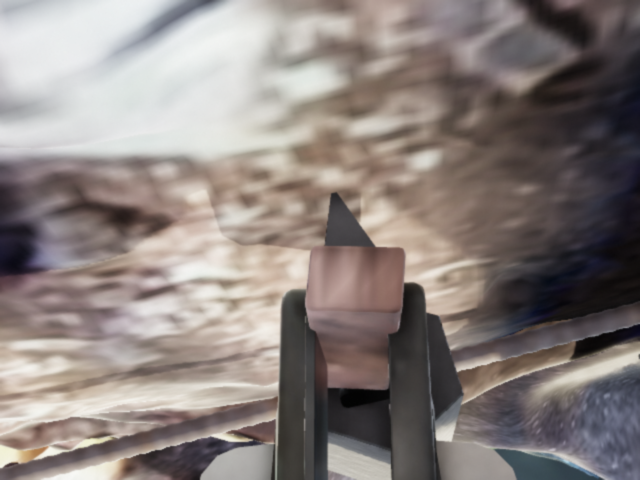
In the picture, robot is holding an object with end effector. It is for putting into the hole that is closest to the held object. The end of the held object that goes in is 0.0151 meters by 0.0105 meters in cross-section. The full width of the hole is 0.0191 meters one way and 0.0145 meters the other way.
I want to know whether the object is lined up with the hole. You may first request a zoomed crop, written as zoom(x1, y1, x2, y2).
zoom(190, 180, 480, 470)
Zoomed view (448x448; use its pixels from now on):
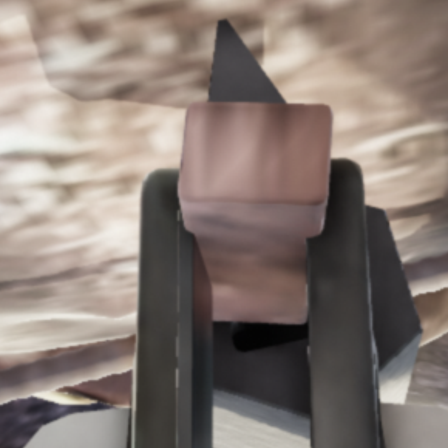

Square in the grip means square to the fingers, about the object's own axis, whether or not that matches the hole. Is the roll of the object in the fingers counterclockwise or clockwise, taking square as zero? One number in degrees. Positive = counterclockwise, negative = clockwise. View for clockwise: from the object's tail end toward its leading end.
-4

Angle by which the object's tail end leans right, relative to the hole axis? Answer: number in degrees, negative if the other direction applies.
1

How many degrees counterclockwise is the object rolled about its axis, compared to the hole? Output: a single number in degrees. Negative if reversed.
-15

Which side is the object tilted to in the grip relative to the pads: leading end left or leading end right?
left

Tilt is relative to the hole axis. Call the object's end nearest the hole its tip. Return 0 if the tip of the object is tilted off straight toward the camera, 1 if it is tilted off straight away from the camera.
1

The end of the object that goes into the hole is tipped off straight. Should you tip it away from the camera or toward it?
toward
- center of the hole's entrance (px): (291, 290)
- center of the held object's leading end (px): (256, 288)
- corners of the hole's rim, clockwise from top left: (214, 258), (343, 230), (370, 324), (235, 354)
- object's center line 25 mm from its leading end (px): (253, 235)
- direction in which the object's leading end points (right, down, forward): [0.06, 0.41, 0.91]
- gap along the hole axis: 3 mm
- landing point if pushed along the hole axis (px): (256, 295)
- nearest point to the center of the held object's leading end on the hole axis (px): (290, 283)
